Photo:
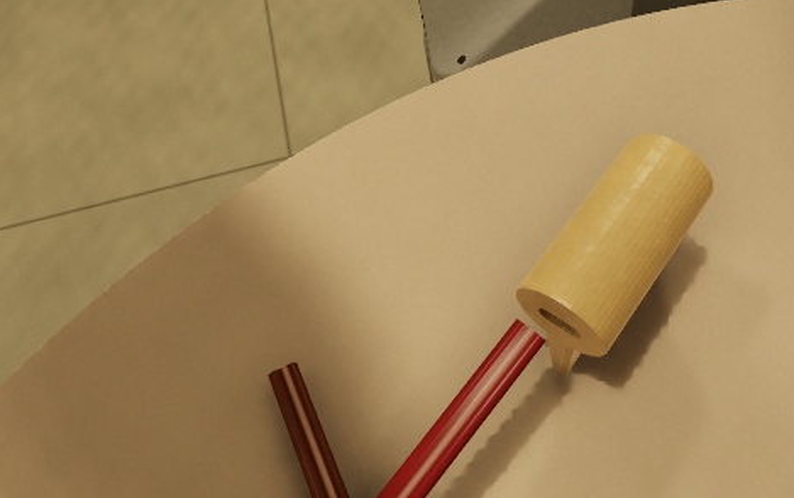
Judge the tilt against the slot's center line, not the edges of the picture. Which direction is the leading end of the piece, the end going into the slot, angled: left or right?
right
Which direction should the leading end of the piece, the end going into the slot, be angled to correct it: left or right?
left
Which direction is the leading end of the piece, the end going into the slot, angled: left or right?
right
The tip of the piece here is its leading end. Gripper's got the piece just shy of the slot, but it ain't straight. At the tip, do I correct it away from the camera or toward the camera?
Away
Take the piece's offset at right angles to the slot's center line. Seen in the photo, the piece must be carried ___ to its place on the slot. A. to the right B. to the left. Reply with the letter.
A
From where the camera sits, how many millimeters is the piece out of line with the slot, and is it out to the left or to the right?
3.1 mm, to the left
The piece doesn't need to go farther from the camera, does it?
Yes, it does.
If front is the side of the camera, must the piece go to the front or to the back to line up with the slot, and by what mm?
To the back, 2.0 mm.
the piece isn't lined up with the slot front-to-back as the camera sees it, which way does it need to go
back, away from the camera
